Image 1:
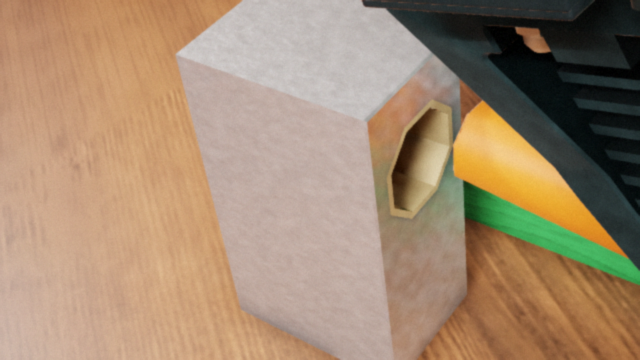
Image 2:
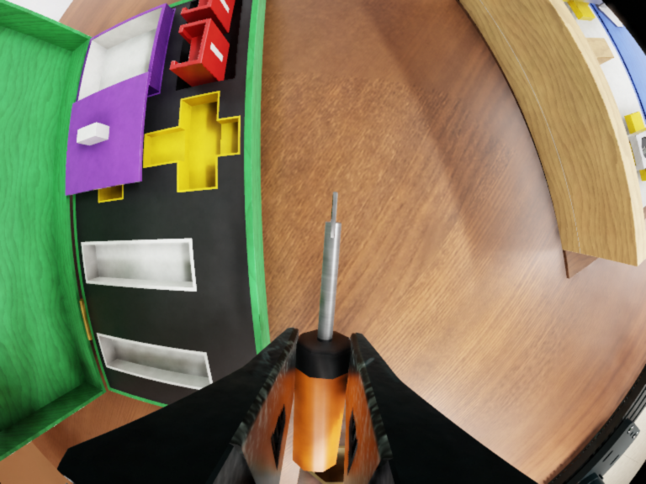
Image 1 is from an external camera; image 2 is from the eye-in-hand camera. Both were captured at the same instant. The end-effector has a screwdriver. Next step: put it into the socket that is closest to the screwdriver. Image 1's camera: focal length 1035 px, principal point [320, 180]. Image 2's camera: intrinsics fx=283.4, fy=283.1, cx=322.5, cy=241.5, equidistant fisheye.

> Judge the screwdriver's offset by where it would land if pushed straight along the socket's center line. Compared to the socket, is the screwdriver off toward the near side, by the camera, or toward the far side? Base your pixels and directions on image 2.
Toward the near side, 1.8 mm.
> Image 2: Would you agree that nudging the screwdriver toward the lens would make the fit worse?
Yes
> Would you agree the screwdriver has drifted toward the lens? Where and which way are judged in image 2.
Yes
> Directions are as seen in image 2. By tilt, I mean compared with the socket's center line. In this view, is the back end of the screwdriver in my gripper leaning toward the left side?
No
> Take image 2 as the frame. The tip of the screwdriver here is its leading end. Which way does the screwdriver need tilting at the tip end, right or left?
Right
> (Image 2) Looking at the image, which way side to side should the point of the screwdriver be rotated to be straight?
Right
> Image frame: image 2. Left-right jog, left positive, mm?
-9.5 mm
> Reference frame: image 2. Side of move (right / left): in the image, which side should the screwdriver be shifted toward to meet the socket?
Right
